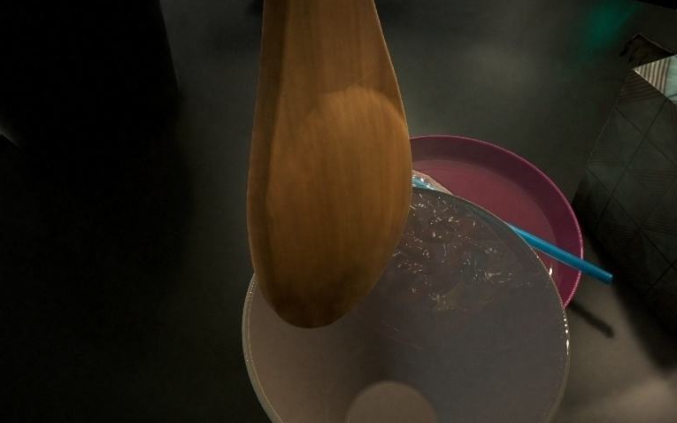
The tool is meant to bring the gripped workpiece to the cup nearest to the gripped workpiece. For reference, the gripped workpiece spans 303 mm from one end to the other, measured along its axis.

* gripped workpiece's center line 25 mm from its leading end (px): [334, 252]
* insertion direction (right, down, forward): [0.08, 0.59, 0.80]
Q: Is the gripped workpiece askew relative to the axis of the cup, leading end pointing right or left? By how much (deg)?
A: 1° right
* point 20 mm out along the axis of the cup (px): [400, 277]
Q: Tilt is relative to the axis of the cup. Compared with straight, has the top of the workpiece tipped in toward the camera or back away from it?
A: It has tipped 12 degrees back away from the camera.
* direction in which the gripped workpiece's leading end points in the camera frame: [0.09, 0.75, 0.66]
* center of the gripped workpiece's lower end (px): [342, 308]
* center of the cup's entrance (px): [399, 308]
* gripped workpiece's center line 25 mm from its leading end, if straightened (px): [335, 268]
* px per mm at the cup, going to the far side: 3.0
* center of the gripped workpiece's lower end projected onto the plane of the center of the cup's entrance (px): [342, 311]
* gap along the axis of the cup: 2 mm
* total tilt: 12°
